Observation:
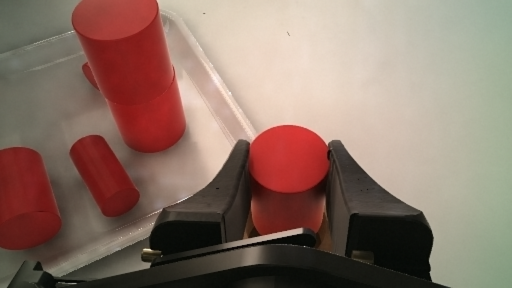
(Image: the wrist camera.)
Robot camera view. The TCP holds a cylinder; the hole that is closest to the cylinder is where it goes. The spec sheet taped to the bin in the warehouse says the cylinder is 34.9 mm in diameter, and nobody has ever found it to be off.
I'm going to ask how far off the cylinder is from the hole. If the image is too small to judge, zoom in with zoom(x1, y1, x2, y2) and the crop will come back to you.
zoom(210, 108, 390, 288)
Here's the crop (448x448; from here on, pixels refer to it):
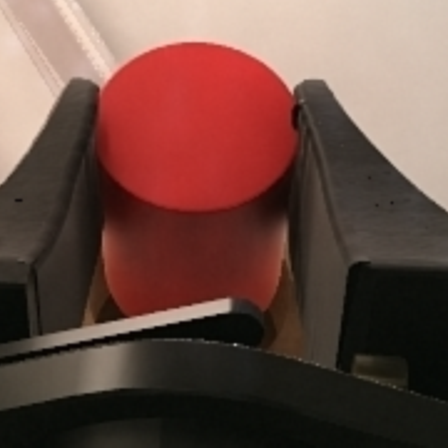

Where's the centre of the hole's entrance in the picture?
[188, 284]

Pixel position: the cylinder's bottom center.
[192, 263]

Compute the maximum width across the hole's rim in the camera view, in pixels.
204 px

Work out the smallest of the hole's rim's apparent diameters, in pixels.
183 px

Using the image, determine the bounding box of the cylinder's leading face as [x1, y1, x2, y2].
[105, 189, 280, 344]

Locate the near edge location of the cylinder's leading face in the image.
[187, 344]

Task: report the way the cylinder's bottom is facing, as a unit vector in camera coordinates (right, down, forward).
[0.04, 0.60, 0.80]

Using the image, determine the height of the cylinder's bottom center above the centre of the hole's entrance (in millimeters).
2.0 mm

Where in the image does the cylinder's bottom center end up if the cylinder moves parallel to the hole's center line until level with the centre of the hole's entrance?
[191, 268]

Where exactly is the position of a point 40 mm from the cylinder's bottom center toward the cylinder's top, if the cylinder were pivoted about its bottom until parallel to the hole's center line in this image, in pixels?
[198, 152]

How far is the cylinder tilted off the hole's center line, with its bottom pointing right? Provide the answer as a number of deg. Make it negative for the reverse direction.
+1

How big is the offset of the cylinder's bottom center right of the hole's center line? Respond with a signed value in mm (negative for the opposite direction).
+0.5

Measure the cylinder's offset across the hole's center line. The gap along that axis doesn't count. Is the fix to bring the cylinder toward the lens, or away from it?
Toward the lens, 3.6 mm.

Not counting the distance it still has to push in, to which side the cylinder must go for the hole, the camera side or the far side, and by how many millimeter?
To the camera side, 3.6 mm.

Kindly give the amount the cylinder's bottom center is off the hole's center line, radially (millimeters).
3.7 mm
